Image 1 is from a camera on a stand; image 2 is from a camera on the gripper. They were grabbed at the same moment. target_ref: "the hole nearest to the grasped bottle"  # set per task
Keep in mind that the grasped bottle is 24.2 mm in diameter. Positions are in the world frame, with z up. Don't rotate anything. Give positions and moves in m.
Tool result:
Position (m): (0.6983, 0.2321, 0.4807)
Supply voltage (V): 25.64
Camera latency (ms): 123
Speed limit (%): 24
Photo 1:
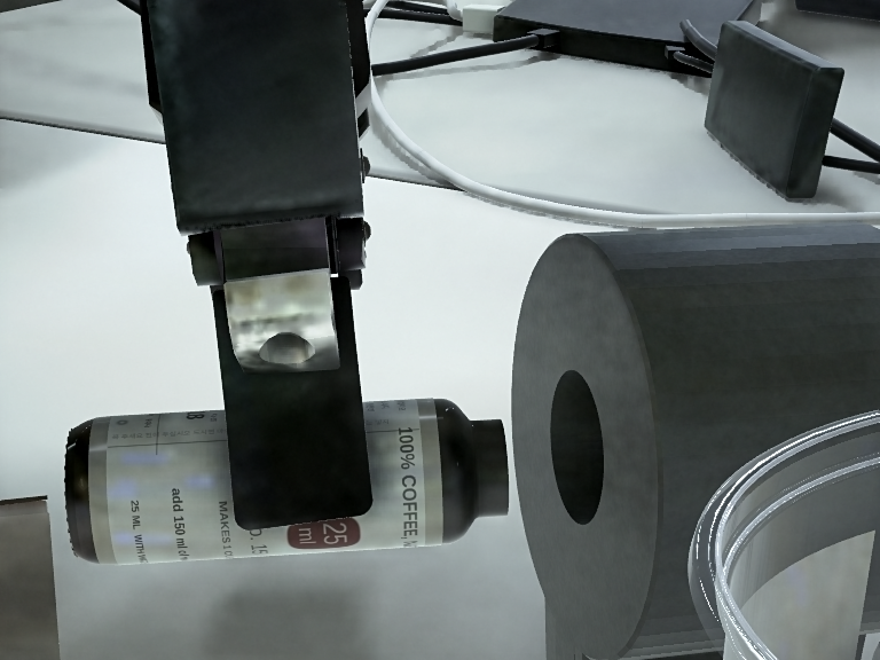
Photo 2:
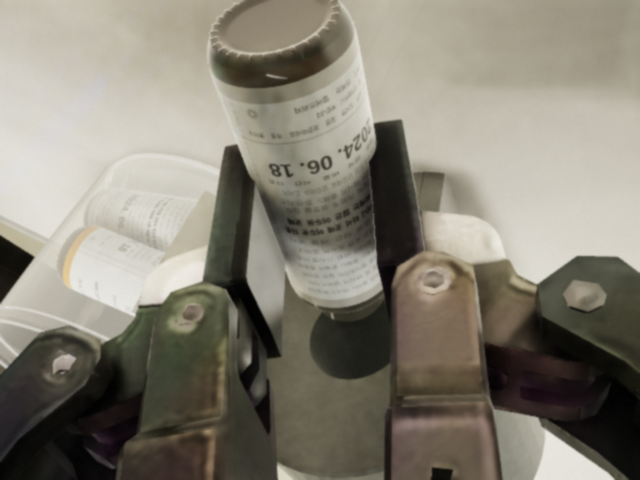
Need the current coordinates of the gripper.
(0.6983, 0.2321, 0.4807)
